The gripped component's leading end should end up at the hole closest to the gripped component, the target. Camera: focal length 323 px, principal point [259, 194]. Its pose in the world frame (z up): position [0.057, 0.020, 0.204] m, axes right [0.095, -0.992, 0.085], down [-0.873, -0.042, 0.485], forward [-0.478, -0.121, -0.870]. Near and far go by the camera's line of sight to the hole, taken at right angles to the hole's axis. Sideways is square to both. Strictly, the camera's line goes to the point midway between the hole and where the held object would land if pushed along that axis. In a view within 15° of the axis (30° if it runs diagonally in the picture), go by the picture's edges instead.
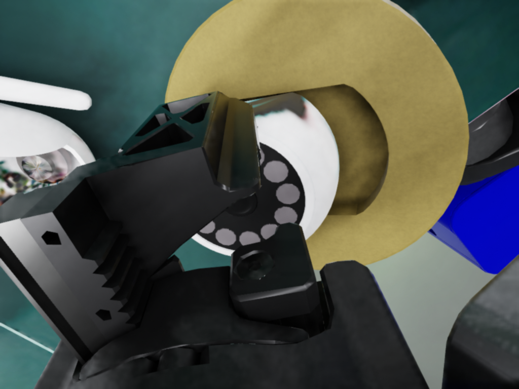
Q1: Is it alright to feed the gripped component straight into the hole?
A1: No. Swing the gripped component's tail end 8.5 degrees left and 6.7 degrees away from the camera, pivoting on its leading end. Shift the gripped component 15.4 mm right and 11.4 mm towards the camera. Then slide it straight in.
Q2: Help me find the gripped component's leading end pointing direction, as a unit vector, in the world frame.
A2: [0.06, -0.22, -0.97]
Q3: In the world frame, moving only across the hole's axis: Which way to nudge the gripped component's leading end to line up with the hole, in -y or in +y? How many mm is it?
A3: -y, 17.0 mm
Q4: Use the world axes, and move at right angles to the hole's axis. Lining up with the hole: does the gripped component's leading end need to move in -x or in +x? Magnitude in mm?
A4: +x, 4.0 mm
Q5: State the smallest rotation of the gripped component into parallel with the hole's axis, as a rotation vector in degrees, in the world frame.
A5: [-10, -3, 0]
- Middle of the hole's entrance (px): [294, 159]
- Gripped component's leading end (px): [250, 167]
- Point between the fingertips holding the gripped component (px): [238, 187]
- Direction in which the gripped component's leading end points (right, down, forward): [0.14, -0.51, 0.85]
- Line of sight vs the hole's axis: 29.3 degrees
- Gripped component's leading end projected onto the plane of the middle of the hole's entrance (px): [256, 159]
